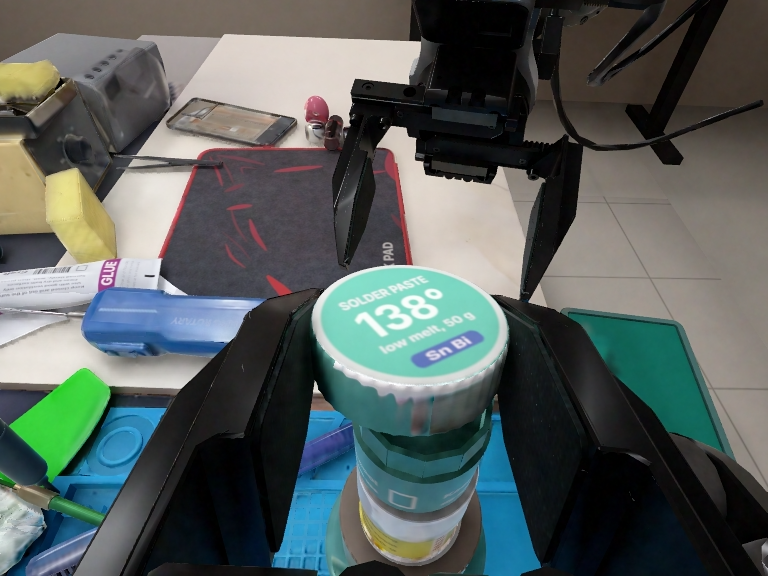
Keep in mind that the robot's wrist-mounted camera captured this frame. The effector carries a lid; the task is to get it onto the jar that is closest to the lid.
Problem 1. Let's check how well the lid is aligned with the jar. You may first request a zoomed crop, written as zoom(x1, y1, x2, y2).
zoom(230, 236, 570, 576)
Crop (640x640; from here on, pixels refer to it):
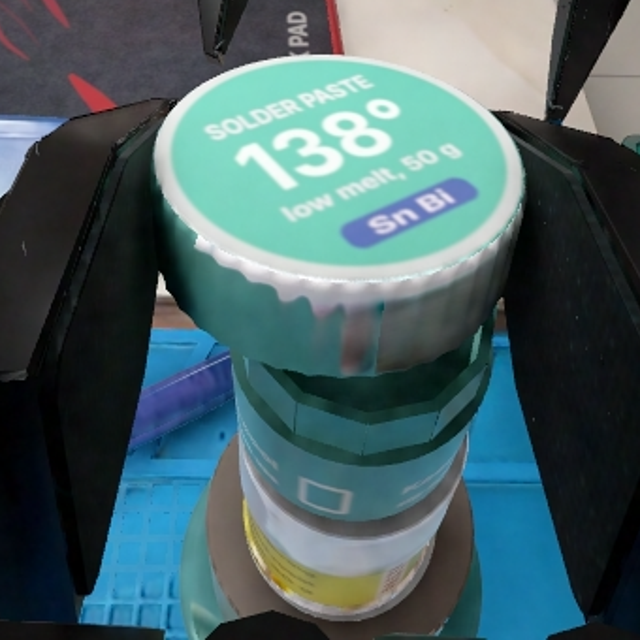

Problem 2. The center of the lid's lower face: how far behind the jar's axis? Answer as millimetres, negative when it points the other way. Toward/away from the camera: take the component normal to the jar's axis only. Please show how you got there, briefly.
Leading end at [330, 236], jar at [366, 296]
Gap along the axis ≈ 16.1 mm
Pushed straight on, it lands at [323, 312]
Its miss has a component of 22.0 px toward the viewer
Scale that way ≈ 7.15 px/mm
Offset = 22.0 / 7.15 = 3.1 mm
Answer: -3.1

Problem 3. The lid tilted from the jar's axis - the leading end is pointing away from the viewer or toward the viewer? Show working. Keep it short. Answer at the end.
If it were straight, the lid would be seen about 35° from end-on
It's seen about 47° from end-on
Its rear end leans 47 - 35 = 12° away from the viewer, so its leading end points toward the viewer
Answer: Toward
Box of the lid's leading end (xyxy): [154, 133, 507, 380]
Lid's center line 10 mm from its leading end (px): [337, 164]
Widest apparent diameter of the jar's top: 262 px
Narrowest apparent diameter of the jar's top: 225 px
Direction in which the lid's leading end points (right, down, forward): [-0.04, 0.83, 0.56]
